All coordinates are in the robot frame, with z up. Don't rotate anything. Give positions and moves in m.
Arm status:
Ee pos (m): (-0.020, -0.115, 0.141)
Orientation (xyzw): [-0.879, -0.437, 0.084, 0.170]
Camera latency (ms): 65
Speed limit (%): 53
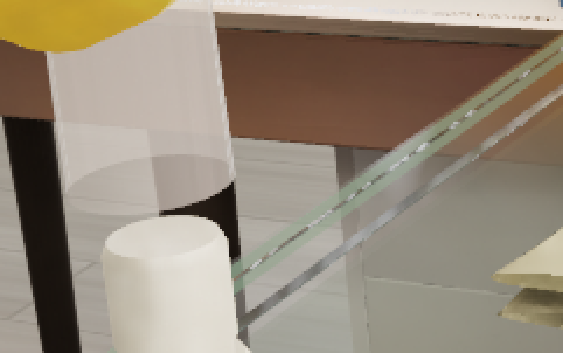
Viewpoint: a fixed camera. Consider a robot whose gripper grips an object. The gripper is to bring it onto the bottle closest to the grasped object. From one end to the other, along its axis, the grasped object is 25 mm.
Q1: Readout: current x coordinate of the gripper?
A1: -0.020 m

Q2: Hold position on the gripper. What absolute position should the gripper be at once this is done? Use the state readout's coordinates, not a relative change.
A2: (-0.020, -0.115, 0.141)

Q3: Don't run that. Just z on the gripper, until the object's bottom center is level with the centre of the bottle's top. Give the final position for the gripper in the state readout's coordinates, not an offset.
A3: (-0.020, -0.115, 0.133)
